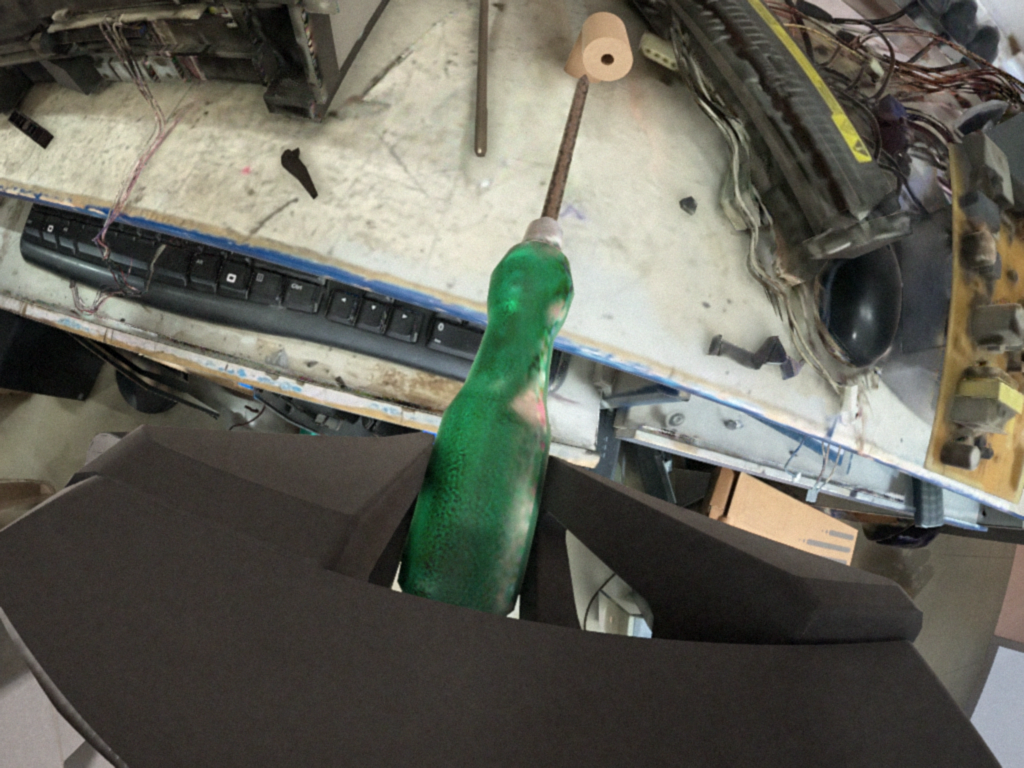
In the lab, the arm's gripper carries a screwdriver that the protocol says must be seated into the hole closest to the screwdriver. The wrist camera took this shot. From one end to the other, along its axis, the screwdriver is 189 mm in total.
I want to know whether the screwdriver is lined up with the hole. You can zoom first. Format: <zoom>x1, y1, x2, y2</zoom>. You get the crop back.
<zoom>540, 30, 640, 130</zoom>
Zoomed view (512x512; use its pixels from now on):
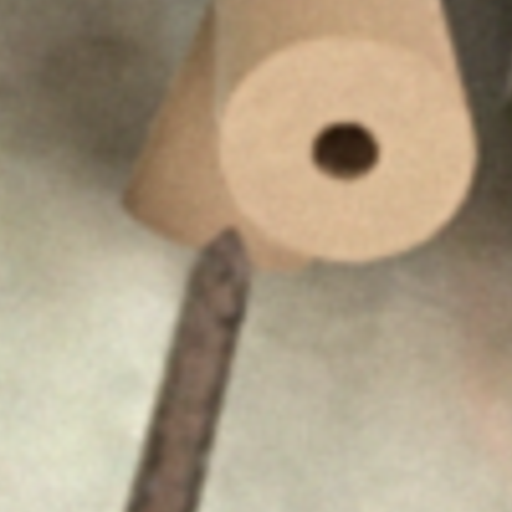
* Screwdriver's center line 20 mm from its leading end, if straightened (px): [230, 335]
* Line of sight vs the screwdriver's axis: 27.7 deg
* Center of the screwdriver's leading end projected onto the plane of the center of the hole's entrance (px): [230, 153]
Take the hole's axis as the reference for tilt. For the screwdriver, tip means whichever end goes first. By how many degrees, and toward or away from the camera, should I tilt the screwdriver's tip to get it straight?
4.3 degrees, away from the camera.
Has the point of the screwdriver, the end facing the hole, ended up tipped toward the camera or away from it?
Toward the camera
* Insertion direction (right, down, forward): [0.12, -0.86, 0.50]
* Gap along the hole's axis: 19.6 mm
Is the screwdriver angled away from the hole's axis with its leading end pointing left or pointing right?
Right
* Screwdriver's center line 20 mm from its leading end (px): [201, 353]
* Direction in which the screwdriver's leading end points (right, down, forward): [0.21, -0.89, 0.41]
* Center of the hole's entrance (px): [345, 151]
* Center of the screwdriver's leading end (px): [230, 235]
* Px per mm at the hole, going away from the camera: 10.3
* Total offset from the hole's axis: 9.7 mm
